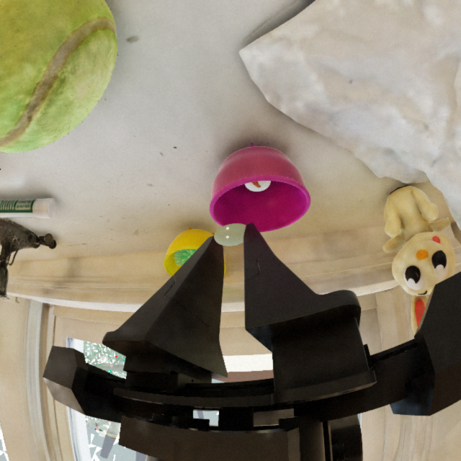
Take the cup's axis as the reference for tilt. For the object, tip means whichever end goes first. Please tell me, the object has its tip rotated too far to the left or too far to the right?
Too far to the left.
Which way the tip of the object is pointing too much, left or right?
It points too much to the left.
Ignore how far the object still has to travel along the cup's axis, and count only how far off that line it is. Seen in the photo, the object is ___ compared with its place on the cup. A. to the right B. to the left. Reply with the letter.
B
